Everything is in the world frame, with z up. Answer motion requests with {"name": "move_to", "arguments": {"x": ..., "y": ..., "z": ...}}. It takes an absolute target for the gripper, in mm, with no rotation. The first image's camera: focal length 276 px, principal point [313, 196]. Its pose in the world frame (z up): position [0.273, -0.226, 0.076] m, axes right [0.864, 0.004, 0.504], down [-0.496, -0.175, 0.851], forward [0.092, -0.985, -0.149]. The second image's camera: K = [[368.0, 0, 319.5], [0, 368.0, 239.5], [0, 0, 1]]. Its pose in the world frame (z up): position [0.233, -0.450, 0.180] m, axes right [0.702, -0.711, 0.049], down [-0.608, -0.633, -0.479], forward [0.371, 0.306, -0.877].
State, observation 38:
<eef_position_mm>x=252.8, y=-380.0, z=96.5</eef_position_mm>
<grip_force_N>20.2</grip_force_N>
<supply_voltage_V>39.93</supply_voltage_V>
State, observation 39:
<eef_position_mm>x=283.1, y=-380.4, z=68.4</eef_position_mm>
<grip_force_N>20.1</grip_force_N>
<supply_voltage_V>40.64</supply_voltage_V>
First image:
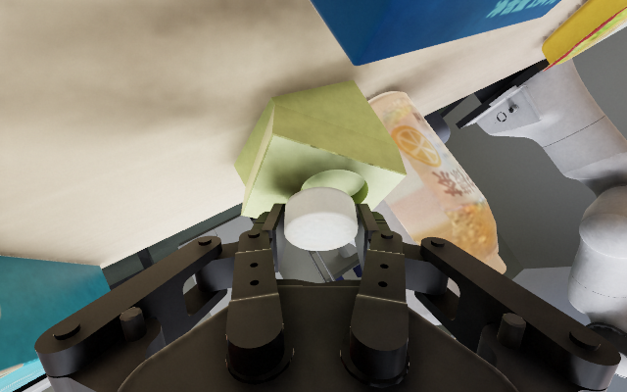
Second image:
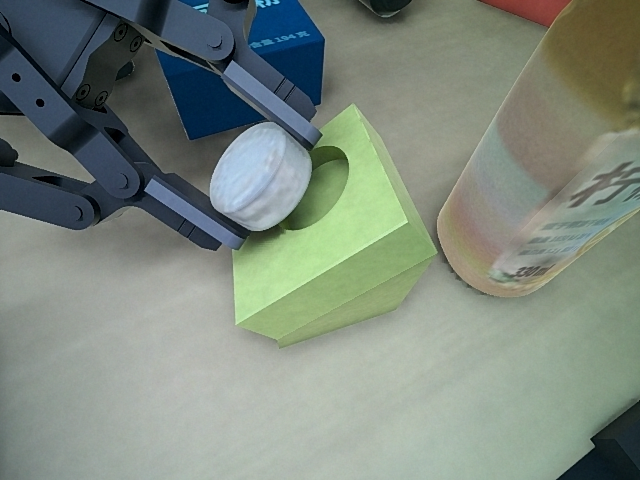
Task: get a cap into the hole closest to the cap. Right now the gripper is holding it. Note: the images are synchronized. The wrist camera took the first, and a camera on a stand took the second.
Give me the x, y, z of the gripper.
x=283.1, y=-380.4, z=68.4
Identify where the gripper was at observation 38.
x=252.8, y=-380.0, z=96.5
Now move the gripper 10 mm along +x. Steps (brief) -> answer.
Now at x=283.1, y=-380.4, z=68.4
Move by x=10.0, y=0.0, z=0.0
x: 283.1 + 10.0 = 293.1
y: -380.4 + 0.0 = -380.4
z: 68.4 + 0.0 = 68.4
Final answer: {"name": "move_to", "arguments": {"x": 293.1, "y": -380.4, "z": 68.4}}
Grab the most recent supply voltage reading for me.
40.64 V
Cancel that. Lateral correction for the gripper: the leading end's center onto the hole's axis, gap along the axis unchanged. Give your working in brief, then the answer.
Now at x=283.1, y=-380.4, z=68.4
Move by x=7.6, y=-1.2, z=4.9
x: 283.1 + 7.6 = 290.7
y: -380.4 - 1.2 = -381.6
z: 68.4 + 4.9 = 73.3
Final answer: {"name": "move_to", "arguments": {"x": 290.7, "y": -381.6, "z": 73.3}}
